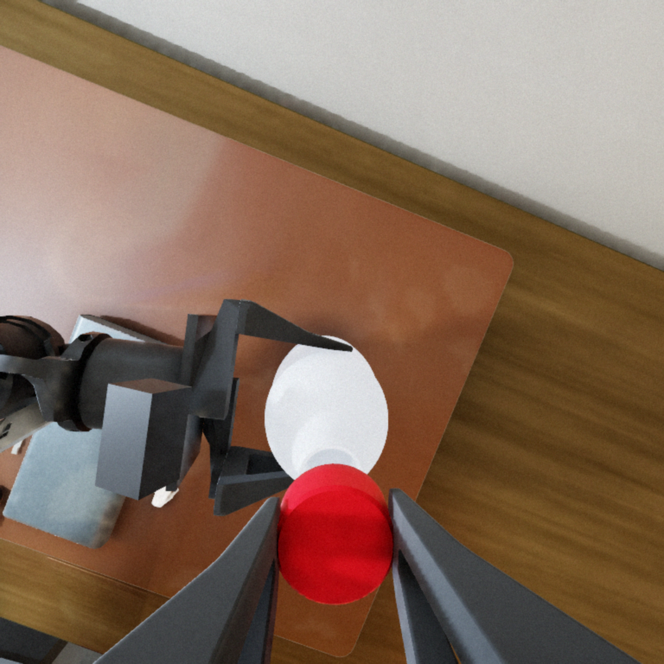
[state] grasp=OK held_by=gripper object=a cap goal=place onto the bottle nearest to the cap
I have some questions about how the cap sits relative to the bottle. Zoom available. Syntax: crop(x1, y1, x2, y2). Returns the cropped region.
crop(190, 370, 450, 630)
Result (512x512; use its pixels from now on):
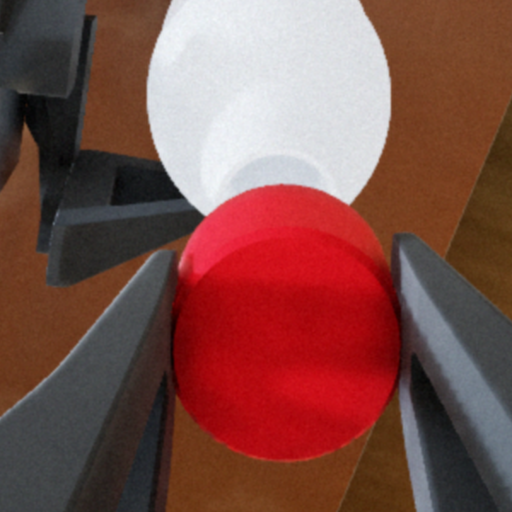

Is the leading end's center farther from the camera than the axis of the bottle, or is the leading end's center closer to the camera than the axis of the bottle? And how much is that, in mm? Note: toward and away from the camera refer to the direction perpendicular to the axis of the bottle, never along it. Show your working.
Leading end at [283, 288], bottle at [277, 211]
Gap along the axis ≈ 35.4 mm
Pushed straight on, it lands at [276, 195]
Its miss has a component of 15.9 px closer to the camera
Scale that way ≈ 5.13 px/mm
Offset = 15.9 / 5.13 = 3.1 mm
So: 3.1 mm closer

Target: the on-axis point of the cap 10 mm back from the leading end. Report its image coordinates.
[285, 325]

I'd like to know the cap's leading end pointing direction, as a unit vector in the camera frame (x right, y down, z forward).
[-0.03, -0.03, 1.00]

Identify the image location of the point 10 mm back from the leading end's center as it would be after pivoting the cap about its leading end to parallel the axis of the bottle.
[285, 325]
